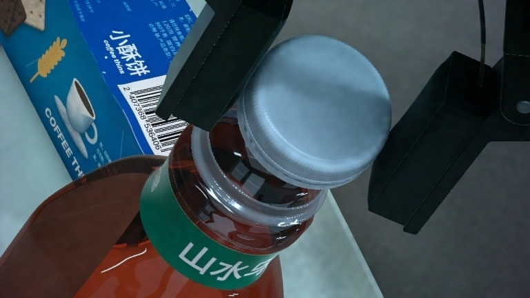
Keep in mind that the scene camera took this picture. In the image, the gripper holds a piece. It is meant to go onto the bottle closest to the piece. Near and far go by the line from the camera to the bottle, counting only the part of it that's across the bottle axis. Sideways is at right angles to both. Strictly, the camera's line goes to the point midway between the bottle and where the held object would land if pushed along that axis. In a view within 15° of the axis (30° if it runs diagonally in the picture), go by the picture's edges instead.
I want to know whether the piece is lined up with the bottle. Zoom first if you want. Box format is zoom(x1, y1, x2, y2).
zoom(170, 0, 450, 280)
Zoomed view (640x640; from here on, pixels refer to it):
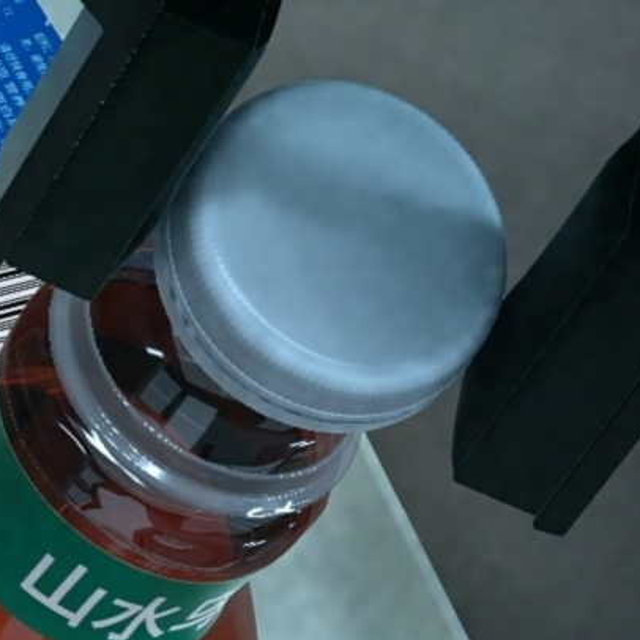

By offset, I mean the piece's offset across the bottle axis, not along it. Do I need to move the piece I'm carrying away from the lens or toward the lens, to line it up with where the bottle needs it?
I need to move it toward the lens.

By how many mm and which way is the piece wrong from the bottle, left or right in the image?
3 mm right

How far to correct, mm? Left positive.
3 mm

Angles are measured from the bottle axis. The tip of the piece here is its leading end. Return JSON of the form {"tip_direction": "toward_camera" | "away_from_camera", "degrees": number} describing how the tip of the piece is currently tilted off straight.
{"tip_direction": "away_from_camera", "degrees": 14}

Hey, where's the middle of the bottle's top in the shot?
(263, 299)

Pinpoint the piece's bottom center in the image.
(317, 270)

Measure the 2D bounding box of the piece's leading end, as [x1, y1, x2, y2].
[153, 111, 478, 433]

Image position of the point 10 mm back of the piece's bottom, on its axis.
(348, 236)

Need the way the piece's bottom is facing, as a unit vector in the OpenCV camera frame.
[-0.33, 0.37, 0.87]

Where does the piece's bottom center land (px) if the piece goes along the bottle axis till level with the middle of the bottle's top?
(289, 303)
